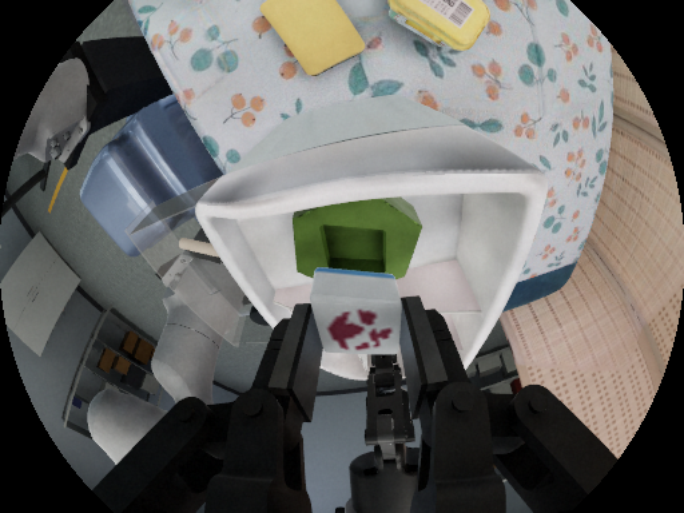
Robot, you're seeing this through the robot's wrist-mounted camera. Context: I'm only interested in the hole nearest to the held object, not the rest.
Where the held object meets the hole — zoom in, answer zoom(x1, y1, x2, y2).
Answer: zoom(260, 150, 480, 370)
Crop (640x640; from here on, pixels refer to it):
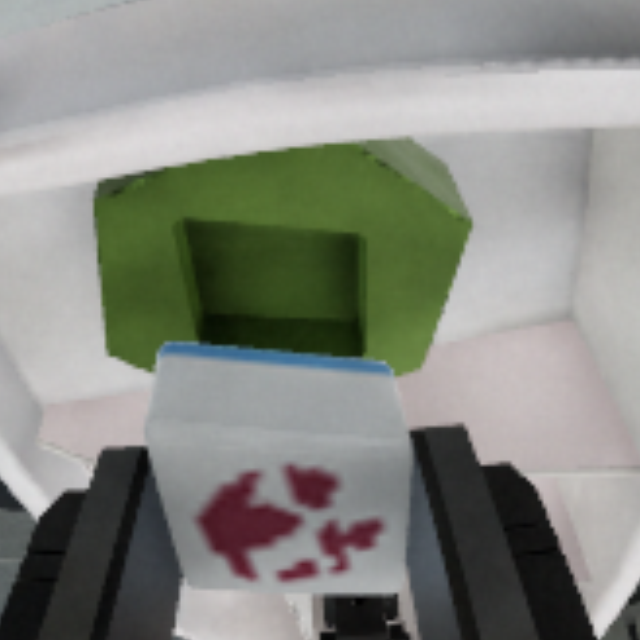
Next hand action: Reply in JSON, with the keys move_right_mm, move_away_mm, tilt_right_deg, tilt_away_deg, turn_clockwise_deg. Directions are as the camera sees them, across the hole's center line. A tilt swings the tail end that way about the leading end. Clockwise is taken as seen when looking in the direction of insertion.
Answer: {"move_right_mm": 0.1, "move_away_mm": 3.2, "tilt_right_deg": 0, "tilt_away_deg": 12, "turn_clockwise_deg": 0}
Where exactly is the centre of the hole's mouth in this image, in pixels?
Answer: [277, 295]
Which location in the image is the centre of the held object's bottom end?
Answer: [284, 429]
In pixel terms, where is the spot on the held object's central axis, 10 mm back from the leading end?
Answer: [287, 478]
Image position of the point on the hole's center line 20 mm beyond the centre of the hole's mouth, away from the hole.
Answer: [282, 380]
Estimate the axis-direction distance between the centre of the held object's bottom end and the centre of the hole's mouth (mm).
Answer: 32
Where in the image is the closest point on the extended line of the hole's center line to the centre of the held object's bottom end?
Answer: [286, 442]
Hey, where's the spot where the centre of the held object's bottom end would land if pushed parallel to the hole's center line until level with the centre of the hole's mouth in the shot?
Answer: [276, 282]
